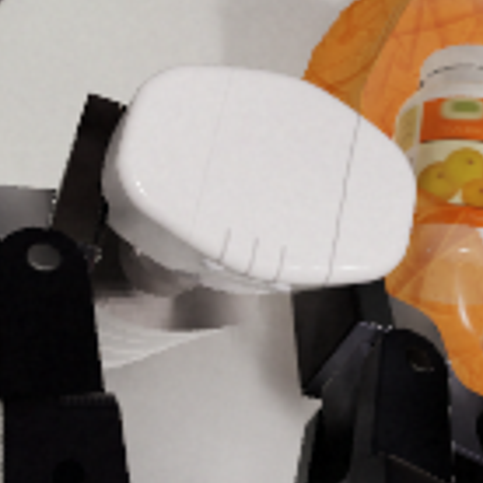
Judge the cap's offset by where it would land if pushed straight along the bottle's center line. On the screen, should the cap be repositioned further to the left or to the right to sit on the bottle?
It should be repositioned further to the left.
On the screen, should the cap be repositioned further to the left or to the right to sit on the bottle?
It should be repositioned further to the left.
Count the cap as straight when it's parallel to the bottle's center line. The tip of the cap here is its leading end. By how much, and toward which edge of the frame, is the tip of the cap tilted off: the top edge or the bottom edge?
7° toward the top edge
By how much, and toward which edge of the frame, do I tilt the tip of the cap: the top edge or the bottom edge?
7° toward the bottom edge
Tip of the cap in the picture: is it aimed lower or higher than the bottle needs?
higher
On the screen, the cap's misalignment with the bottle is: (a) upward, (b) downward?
(a) upward
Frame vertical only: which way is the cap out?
Toward the top
